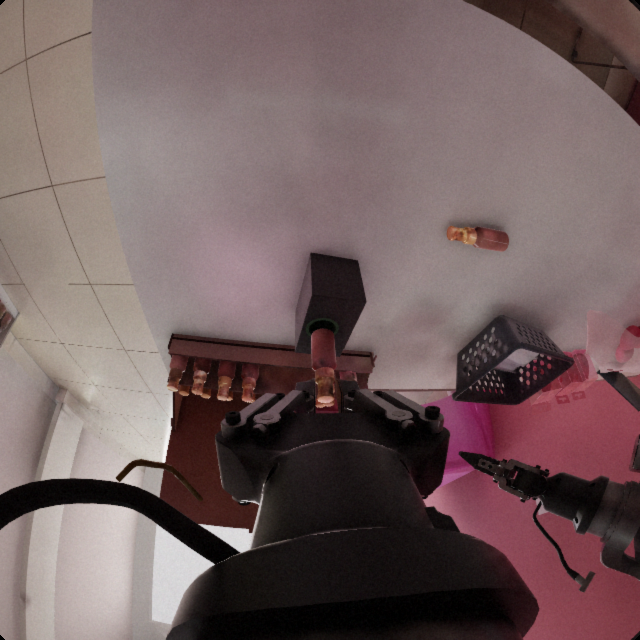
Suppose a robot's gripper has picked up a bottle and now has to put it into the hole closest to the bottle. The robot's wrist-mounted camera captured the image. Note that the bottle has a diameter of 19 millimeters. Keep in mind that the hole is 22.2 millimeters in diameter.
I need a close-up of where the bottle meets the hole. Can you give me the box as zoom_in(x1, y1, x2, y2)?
zoom_in(240, 290, 360, 410)
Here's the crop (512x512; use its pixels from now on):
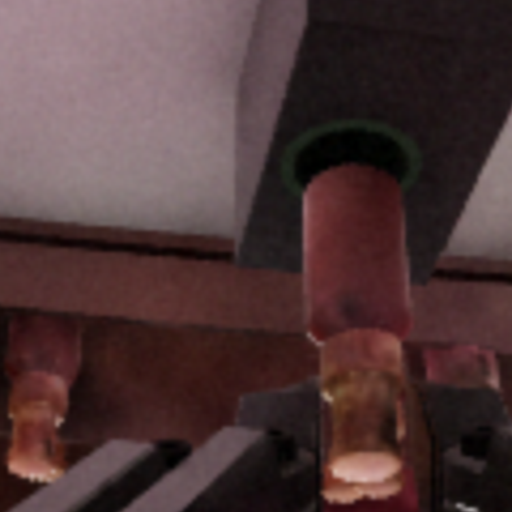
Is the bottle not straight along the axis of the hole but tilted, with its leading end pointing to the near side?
Yes
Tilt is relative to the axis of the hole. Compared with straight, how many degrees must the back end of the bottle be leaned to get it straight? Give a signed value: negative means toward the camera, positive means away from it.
-3°
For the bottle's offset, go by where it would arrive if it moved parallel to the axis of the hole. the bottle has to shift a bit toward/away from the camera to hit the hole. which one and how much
toward, 2.0 mm
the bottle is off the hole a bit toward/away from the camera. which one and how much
away, 2.0 mm
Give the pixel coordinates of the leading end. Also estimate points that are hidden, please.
(352, 189)
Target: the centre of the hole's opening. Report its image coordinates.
(350, 167)
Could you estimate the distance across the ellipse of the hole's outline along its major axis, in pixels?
114
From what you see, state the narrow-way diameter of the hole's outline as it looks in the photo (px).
73
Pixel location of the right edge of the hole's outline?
(408, 163)
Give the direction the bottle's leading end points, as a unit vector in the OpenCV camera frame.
[-0.04, -0.78, 0.62]
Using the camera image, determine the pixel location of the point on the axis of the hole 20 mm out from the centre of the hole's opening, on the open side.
(355, 251)
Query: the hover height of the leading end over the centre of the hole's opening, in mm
4.0
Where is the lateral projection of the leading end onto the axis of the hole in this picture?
(351, 183)
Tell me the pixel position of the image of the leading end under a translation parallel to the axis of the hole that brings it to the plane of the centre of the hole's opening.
(351, 173)
